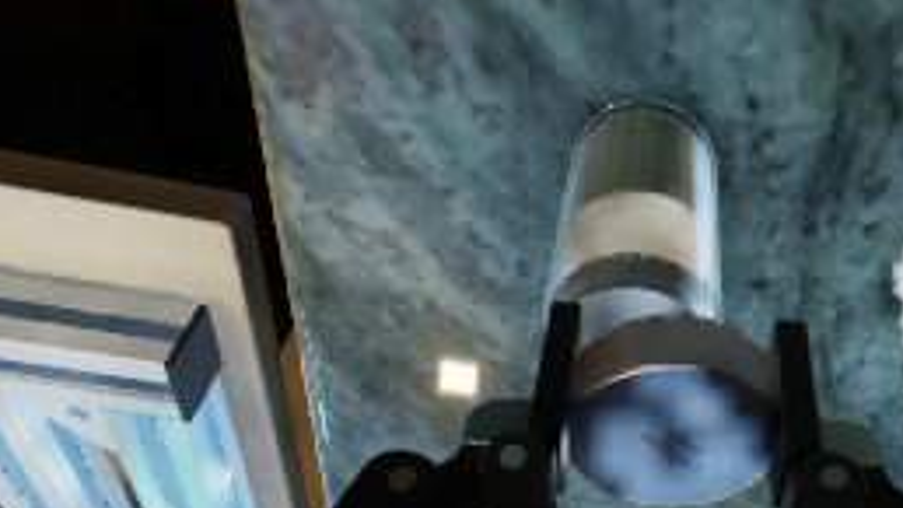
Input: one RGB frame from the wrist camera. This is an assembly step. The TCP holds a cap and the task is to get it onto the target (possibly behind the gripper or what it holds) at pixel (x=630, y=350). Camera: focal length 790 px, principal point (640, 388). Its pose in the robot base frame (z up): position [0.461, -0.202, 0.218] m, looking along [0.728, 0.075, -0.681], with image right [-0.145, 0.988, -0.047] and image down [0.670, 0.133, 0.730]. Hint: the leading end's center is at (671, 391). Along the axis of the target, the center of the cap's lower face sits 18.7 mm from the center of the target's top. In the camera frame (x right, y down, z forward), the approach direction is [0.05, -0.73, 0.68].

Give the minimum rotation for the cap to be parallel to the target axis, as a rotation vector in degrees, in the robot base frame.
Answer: [0, 1, 0]

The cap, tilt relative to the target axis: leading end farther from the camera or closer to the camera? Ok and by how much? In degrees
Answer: 1° farther

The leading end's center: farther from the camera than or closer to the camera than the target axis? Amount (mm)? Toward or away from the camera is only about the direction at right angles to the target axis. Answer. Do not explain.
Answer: 6.5 mm closer

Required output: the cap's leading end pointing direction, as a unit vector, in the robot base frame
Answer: [0.01, 0.00, -1.00]
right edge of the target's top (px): (715, 355)
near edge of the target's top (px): (632, 284)
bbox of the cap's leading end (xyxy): [565, 311, 778, 457]
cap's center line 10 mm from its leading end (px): (670, 427)
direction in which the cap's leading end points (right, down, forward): [0.04, -0.72, 0.69]
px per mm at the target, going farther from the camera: 3.0
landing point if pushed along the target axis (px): (673, 332)
